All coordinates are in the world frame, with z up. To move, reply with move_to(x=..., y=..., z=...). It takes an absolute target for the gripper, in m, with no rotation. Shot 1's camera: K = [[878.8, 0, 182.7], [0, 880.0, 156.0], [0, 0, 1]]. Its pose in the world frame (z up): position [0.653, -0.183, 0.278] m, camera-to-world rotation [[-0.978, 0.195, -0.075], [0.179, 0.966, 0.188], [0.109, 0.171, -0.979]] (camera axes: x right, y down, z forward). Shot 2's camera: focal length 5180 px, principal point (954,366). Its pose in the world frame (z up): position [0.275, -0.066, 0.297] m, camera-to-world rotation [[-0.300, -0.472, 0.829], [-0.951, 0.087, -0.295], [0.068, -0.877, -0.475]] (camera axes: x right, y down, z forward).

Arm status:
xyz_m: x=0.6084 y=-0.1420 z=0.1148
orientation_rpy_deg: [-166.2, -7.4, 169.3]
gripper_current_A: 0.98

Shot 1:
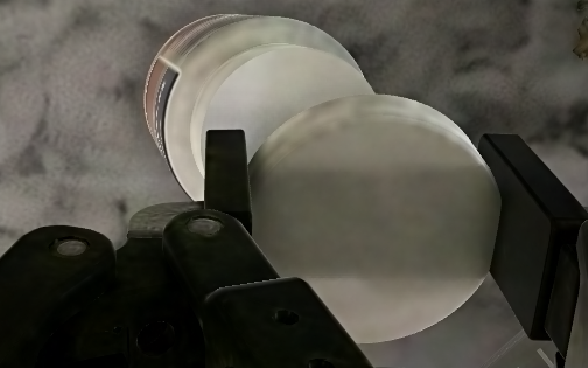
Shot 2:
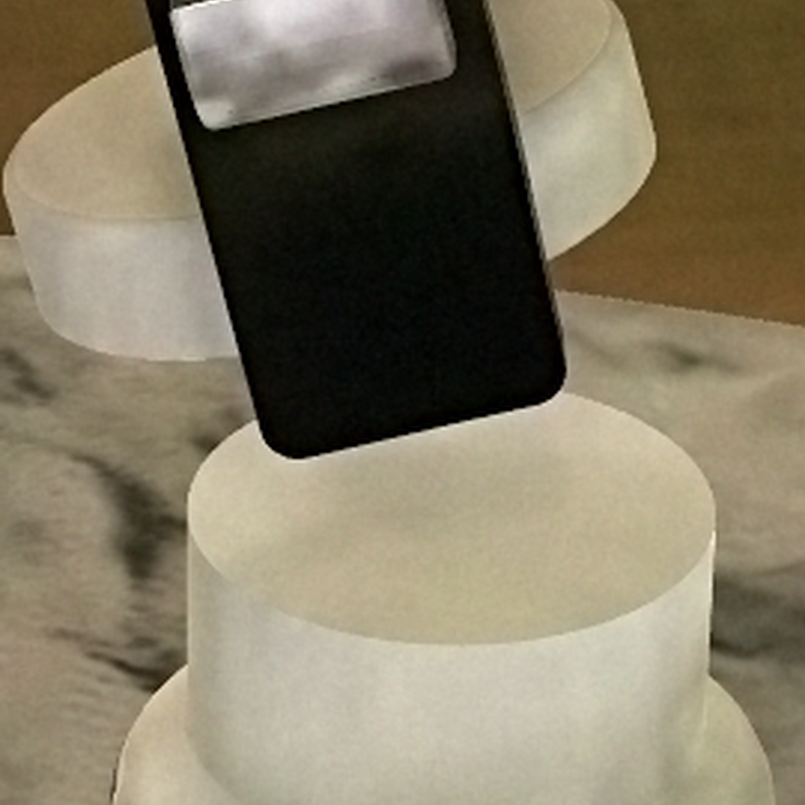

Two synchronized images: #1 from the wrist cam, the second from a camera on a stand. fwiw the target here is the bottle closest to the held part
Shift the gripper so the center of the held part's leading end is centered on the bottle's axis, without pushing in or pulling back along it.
move_to(x=0.6130, y=-0.1515, z=0.1148)
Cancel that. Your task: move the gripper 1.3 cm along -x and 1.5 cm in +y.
move_to(x=0.5954, y=-0.1270, z=0.1148)
